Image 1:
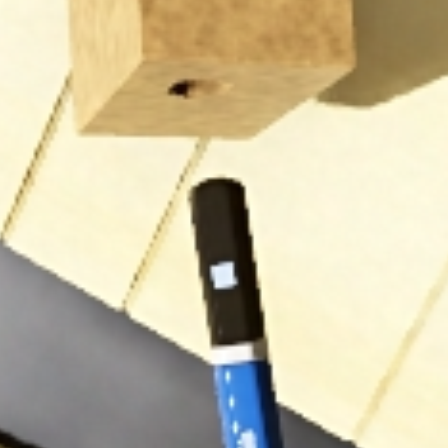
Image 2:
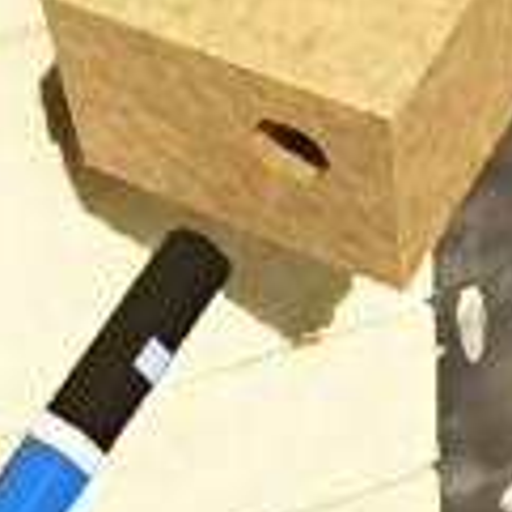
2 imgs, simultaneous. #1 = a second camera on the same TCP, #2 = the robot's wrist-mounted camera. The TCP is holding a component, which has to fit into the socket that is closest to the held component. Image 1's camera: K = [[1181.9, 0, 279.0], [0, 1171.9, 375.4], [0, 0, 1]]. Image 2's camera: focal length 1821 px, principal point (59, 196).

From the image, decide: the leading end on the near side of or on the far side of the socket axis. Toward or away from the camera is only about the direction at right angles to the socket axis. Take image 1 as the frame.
far side
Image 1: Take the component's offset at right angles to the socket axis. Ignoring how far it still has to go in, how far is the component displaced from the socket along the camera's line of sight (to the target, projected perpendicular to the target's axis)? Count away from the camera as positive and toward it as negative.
+3.6 mm
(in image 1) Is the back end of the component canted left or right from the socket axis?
right
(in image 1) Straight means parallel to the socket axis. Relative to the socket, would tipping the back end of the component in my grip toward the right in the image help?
No
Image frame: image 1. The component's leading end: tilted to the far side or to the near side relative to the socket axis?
near side
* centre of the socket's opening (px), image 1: (199, 88)
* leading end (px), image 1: (214, 178)
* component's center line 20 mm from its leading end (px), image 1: (235, 321)
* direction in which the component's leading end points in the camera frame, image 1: [-0.15, -0.99, -0.07]
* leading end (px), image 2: (205, 242)
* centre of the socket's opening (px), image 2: (289, 151)
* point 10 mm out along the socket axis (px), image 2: (238, 227)
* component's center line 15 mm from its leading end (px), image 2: (119, 367)
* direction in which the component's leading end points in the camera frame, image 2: [0.56, -0.77, 0.31]
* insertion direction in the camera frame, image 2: [0.54, -0.73, 0.43]
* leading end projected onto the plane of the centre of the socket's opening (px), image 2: (264, 155)
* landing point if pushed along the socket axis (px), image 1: (208, 95)
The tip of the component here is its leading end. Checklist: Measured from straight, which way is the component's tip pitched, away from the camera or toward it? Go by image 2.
The tip is pitched 7° toward the camera.
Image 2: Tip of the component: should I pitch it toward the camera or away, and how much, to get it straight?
Away, 7°
